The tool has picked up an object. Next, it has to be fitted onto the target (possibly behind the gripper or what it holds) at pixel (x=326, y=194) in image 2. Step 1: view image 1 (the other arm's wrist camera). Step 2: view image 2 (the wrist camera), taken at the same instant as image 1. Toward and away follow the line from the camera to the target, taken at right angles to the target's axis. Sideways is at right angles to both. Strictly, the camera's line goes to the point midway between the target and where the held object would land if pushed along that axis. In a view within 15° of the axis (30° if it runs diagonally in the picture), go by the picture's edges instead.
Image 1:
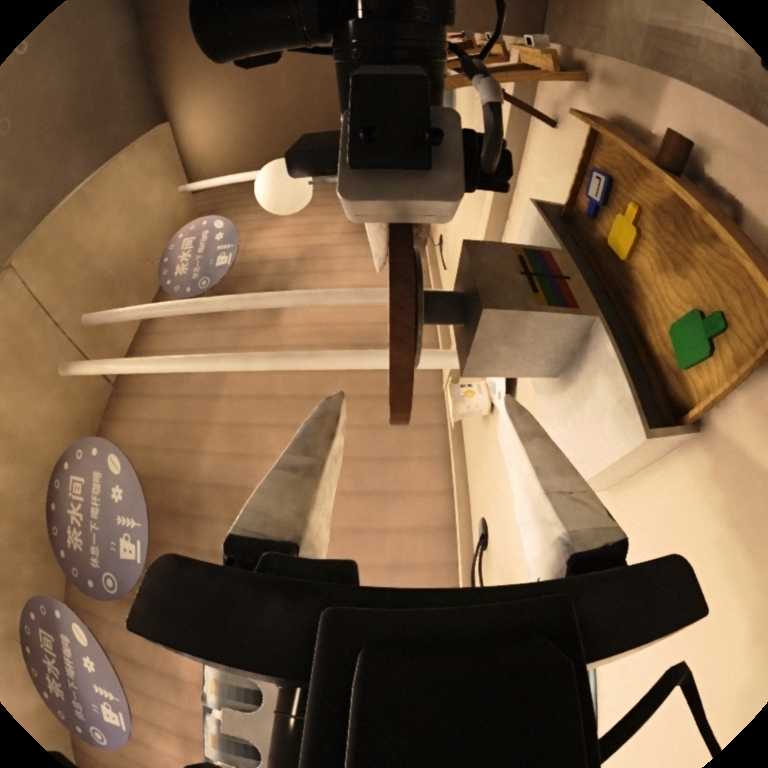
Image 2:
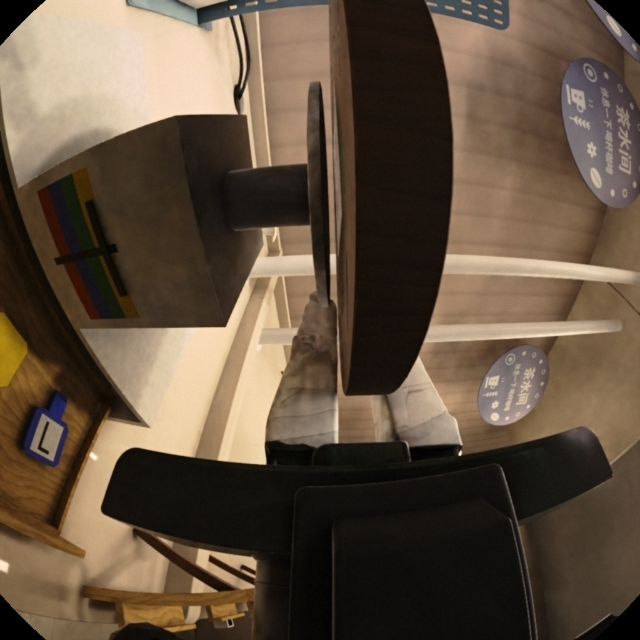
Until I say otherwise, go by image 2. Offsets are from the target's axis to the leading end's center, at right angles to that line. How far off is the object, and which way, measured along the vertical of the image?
6.0 mm toward the top
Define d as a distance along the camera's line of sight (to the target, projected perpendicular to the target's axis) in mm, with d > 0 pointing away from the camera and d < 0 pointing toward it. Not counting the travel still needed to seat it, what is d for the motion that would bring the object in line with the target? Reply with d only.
3.1
